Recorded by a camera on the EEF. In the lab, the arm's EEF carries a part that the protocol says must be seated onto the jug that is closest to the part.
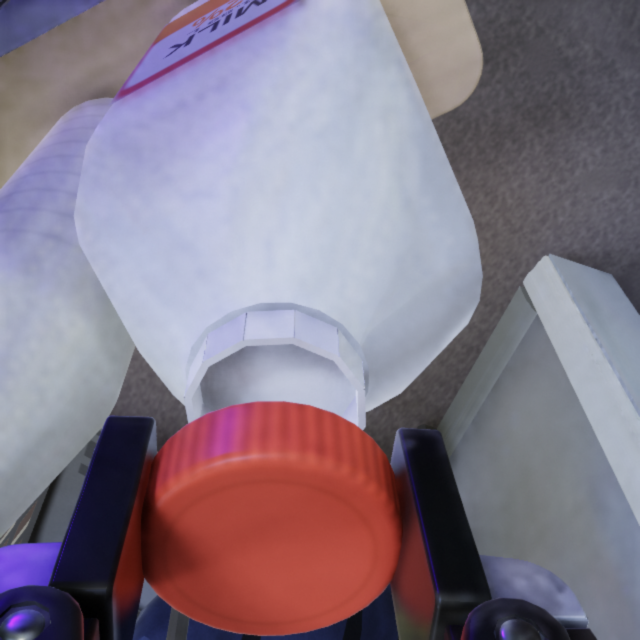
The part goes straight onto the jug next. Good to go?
Not yet. Shift the part 1.9 mm away from the camera. Then slide it straight on.
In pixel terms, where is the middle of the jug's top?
x=275, y=412
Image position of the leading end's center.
x=271, y=492
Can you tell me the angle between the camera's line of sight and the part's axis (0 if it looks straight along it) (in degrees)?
46 degrees
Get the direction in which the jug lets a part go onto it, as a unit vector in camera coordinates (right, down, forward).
[-0.02, -0.55, 0.84]
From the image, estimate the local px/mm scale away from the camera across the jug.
4.1
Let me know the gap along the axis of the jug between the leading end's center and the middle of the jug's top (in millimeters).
22.3 mm
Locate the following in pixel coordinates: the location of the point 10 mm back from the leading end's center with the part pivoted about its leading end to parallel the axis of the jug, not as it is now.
x=269, y=541
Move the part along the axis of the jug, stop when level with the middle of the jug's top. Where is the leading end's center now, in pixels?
x=276, y=404
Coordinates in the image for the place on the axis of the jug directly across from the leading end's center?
x=271, y=501
